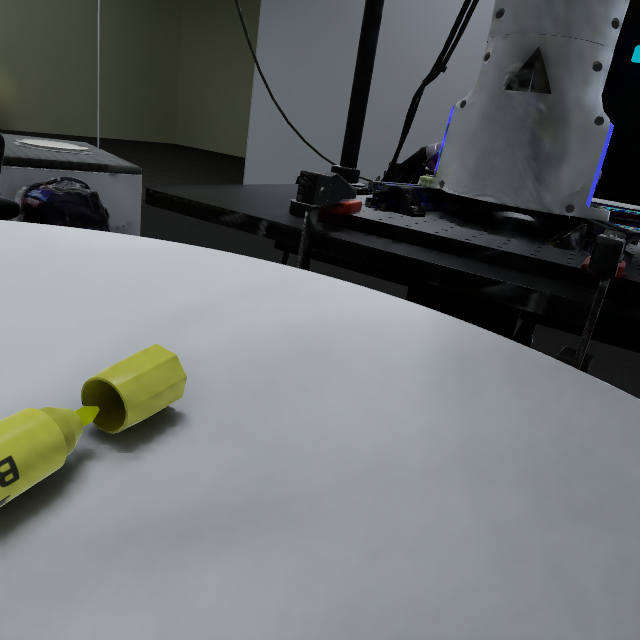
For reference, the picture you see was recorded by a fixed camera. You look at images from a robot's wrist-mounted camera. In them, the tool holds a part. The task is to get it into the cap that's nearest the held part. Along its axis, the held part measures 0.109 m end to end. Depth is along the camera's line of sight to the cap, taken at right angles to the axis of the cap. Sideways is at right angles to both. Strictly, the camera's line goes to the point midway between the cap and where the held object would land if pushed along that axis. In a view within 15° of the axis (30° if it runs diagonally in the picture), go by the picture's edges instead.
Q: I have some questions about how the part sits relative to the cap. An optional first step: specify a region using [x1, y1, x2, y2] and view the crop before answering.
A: [0, 310, 190, 500]
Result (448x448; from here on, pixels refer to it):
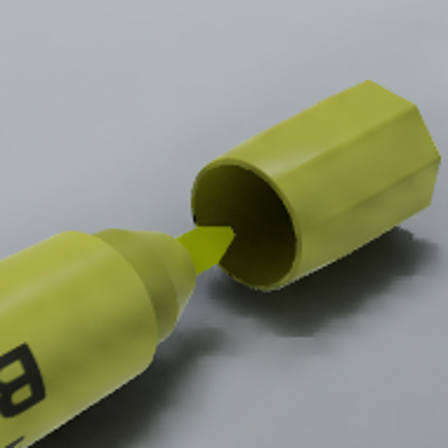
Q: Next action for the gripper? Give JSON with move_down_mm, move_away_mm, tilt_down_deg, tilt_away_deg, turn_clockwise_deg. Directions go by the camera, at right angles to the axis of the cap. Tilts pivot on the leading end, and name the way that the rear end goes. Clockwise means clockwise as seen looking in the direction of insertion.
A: {"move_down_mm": 0.2, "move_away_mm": -0.6, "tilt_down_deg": 0, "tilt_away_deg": 1, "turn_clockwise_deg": 0}
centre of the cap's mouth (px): x=244, y=225
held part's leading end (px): x=222, y=236
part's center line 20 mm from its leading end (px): x=61, y=324
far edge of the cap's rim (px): x=206, y=246
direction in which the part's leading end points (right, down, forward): [0.36, -0.26, 0.89]
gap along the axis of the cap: 2.6 mm
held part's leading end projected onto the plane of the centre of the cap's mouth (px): x=240, y=226
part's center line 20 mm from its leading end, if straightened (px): x=59, y=325
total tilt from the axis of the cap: 1.3 degrees
